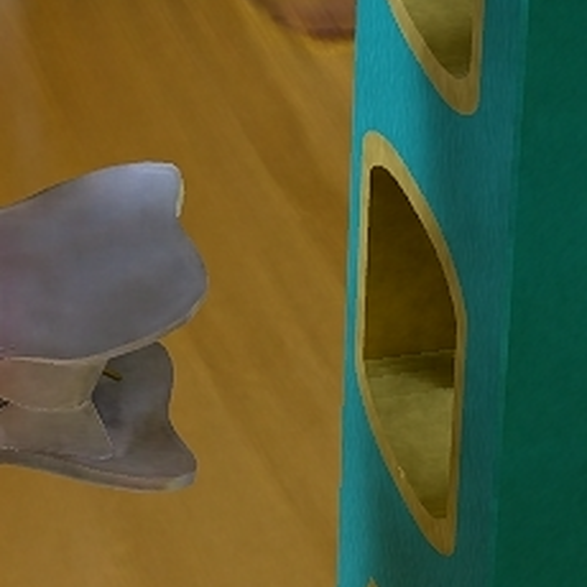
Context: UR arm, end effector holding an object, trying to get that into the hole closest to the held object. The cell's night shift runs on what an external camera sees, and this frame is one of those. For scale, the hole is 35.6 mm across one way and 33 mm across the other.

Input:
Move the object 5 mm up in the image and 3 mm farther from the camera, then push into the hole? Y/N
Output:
No. That move goes the wrong way. Swing the object's back end 3° down in the image and 3° closer to the camera, pivoting on its leading end. Turn it 8° counterclockwise, as seen from its back end. Shift the object 5 mm down in the image and 3 mm farther from the camera. Then slide it straight in.
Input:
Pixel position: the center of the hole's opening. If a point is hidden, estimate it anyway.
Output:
[407, 342]
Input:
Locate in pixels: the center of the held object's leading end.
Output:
[190, 324]
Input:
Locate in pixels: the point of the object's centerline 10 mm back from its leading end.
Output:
[99, 330]
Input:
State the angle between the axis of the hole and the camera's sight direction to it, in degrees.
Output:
75
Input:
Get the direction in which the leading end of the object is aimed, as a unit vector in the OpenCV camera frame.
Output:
[0.96, -0.08, 0.26]
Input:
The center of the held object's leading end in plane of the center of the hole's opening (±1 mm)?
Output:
no
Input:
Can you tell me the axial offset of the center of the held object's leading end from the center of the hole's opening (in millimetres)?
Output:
25
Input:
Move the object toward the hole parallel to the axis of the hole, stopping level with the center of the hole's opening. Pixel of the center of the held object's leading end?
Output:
[408, 295]
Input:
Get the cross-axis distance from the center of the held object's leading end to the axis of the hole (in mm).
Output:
6
